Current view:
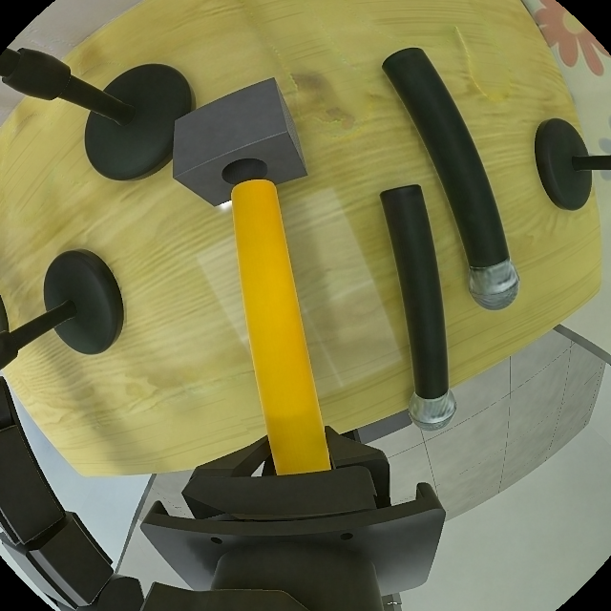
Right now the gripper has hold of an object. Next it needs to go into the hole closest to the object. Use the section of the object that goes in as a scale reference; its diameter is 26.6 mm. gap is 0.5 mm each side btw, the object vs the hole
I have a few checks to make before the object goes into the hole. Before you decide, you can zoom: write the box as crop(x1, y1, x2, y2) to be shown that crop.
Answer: crop(70, 20, 410, 360)
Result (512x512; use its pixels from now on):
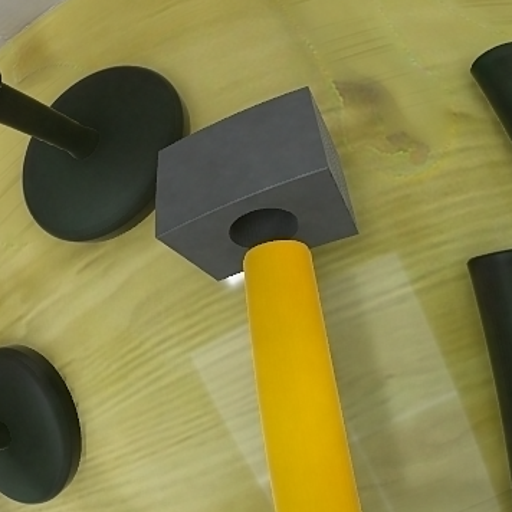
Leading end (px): (276, 251)
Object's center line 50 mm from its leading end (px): (296, 386)
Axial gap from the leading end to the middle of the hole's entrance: 14.7 mm
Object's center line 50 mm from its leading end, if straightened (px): (297, 382)
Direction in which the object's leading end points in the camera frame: [-0.17, -0.98, -0.06]
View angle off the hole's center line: 55 degrees
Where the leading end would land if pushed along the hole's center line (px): (271, 220)
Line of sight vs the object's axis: 67 degrees
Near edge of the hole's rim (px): (261, 208)

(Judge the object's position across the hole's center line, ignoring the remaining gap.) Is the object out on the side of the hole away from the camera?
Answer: No

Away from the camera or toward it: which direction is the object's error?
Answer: Toward the camera.

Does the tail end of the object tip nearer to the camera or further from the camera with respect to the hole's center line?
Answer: Further

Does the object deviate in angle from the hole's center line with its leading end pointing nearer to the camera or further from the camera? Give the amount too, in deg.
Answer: Nearer, 9 degrees
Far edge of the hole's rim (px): (267, 247)
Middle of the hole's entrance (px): (264, 229)
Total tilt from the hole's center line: 9 degrees
